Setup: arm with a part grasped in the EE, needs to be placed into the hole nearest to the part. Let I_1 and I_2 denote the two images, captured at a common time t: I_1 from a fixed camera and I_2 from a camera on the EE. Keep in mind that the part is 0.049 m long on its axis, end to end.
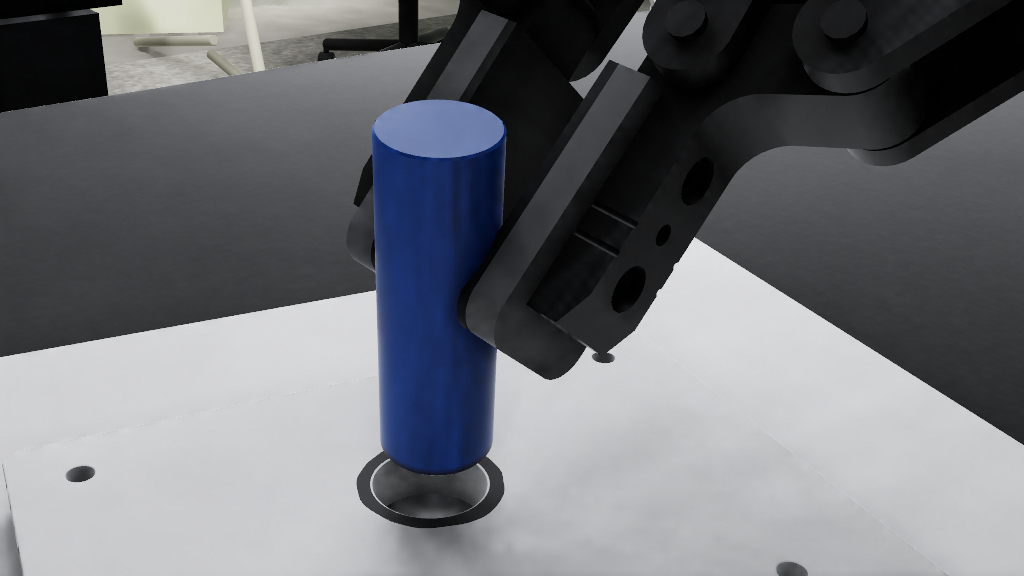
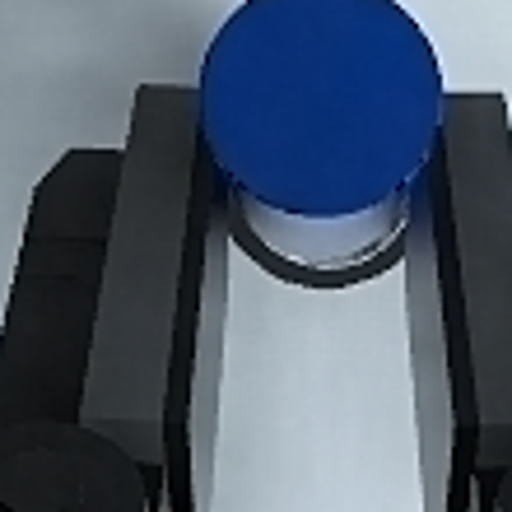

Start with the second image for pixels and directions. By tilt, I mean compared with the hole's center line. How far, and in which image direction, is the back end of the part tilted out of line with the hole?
6° to the left
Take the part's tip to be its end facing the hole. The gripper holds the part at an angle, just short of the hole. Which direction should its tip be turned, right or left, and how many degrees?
Left, 6 degrees
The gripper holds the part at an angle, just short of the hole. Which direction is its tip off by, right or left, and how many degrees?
Right, 6 degrees
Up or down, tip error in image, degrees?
Down 6°
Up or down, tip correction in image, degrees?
Up 6°
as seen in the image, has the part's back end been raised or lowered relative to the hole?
it's been raised.
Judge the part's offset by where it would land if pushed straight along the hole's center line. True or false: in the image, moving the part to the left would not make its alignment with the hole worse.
False
